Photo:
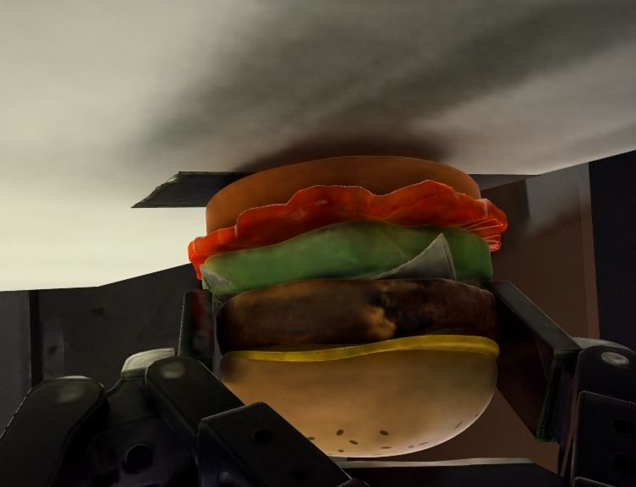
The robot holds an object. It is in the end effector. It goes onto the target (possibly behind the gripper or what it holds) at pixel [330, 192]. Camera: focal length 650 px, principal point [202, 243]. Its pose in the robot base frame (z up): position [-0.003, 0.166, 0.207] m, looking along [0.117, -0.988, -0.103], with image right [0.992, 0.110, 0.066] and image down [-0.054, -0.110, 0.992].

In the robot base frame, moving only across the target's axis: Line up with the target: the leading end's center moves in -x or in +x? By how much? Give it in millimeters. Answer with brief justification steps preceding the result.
Move right ≈ -0.5 mm, along [0.95, 0.31, 0.00]
Move away from the camera ≈ 27.6 mm, along [0.31, -0.95, 0.00]
x: -0.5 × 0.95 + 27.6 × 0.31 = 8.1 mm
=> +x, 8.1 mm
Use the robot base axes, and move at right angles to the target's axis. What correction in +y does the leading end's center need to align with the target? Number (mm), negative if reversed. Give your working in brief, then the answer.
Move right ≈ -0.5 mm, along [0.95, 0.31, 0.00]
Move away from the camera ≈ 27.6 mm, along [0.31, -0.95, 0.00]
y: -0.5 × 0.31 + 27.6 × -0.95 = -26.4 mm
=> -26.4
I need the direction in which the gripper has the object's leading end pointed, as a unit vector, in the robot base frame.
[0.04, -0.14, -0.99]
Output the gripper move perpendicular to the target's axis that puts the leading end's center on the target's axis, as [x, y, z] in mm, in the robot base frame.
[8.2, -26.4, 0.0]
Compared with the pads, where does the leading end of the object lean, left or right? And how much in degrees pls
left, 1°
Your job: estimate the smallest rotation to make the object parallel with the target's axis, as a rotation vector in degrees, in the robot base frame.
[8, 2, 0]
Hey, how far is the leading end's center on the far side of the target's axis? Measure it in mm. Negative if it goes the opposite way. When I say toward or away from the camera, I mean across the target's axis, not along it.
-27.6
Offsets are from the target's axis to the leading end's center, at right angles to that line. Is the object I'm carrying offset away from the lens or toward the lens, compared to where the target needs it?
It's offset toward the lens.
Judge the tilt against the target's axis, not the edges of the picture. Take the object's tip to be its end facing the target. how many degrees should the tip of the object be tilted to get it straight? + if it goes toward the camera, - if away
+8°
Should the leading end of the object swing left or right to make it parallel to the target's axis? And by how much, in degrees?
0°
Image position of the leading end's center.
[333, 200]
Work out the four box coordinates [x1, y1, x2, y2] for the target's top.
[130, 172, 540, 208]
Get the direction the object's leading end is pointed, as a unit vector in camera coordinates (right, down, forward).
[-0.04, -0.97, 0.24]
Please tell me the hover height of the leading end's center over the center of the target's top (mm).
6.9 mm
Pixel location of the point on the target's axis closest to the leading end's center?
[332, 214]
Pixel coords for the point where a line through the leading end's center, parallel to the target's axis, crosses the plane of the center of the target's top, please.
[331, 175]
